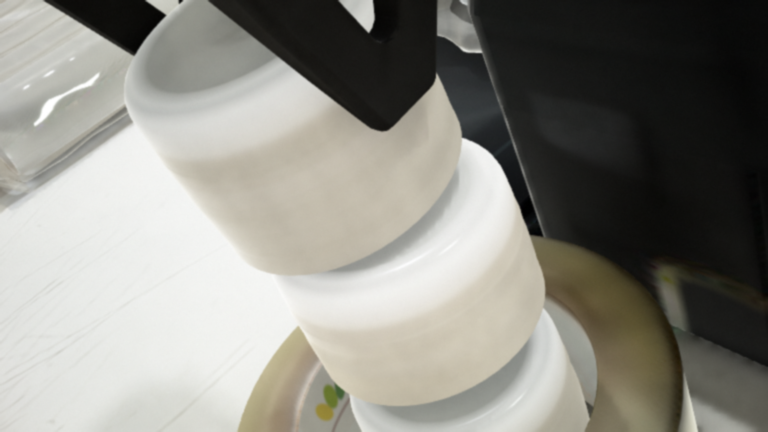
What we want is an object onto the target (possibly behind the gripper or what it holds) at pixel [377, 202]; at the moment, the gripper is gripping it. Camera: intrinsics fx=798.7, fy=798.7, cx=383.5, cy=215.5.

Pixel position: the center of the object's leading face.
(339,173)
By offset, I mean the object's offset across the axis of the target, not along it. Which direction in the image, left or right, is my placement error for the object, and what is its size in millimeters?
Left, 4.4 mm
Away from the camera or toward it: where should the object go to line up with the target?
Toward it
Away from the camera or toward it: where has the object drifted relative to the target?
Away from it
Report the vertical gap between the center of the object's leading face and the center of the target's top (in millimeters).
6.2 mm
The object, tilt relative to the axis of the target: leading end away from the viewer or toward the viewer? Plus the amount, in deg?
away, 6°
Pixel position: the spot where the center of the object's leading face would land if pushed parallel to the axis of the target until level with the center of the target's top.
(351,196)
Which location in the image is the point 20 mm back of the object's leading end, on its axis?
(294,100)
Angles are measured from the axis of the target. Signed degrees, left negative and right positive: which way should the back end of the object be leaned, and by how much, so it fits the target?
+4°
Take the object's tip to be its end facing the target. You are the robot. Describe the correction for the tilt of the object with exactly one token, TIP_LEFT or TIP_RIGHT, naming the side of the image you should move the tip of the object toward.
TIP_LEFT
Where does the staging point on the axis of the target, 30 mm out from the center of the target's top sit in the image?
(318,79)
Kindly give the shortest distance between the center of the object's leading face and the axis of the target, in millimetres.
8.1 mm
